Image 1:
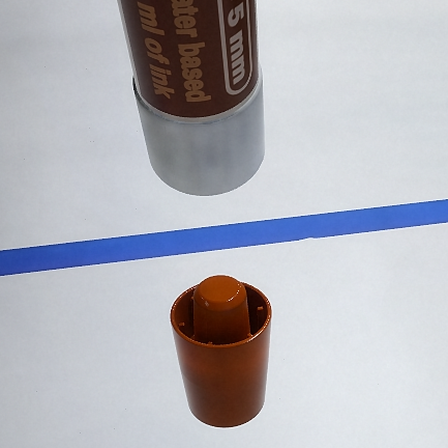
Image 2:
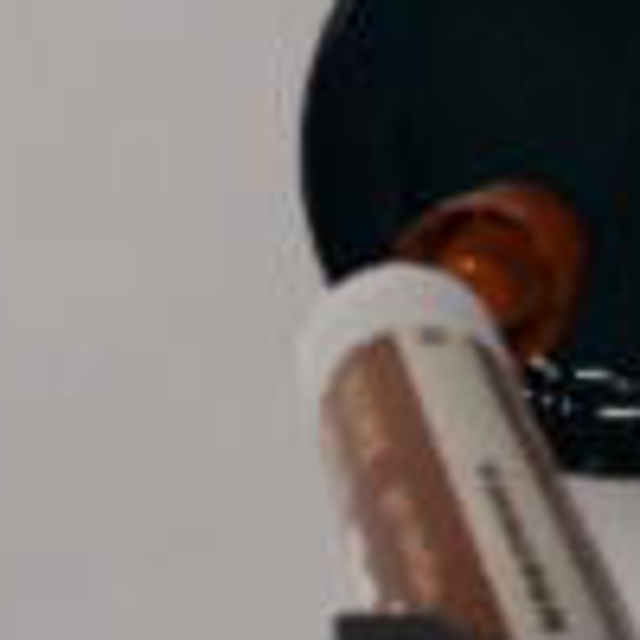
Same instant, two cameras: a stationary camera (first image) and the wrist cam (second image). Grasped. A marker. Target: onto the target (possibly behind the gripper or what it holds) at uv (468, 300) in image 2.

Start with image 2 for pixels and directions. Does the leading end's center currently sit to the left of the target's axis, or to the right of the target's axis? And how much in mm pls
1.8 mm left
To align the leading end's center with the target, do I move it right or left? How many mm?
1.8 mm right
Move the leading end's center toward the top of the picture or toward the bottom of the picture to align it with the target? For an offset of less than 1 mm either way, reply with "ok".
ok
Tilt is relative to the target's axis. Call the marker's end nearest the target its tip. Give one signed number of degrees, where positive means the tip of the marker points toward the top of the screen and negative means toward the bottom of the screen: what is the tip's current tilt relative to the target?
5.6
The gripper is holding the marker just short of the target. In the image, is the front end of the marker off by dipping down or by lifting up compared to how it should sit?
up
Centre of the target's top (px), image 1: (219, 288)
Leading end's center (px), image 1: (207, 149)
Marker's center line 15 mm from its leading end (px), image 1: (198, 80)
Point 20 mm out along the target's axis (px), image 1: (214, 192)
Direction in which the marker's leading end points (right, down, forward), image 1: [0.00, 0.51, 0.86]
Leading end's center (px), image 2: (397, 358)
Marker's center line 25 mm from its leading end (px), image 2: (433, 454)
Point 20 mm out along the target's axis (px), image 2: (430, 341)
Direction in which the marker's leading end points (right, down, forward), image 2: [-0.06, -0.36, 0.93]
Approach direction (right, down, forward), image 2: [0.26, -0.26, 0.93]
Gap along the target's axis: 26.7 mm
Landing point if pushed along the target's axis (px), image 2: (450, 302)
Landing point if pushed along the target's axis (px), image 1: (215, 281)
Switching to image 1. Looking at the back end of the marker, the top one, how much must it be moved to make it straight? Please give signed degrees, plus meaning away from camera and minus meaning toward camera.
+18.9°
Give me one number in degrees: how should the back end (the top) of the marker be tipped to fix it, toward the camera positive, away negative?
-18.9°
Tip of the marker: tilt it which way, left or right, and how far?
2.5° to the left
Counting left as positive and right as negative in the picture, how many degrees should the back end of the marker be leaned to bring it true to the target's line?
-2.5°
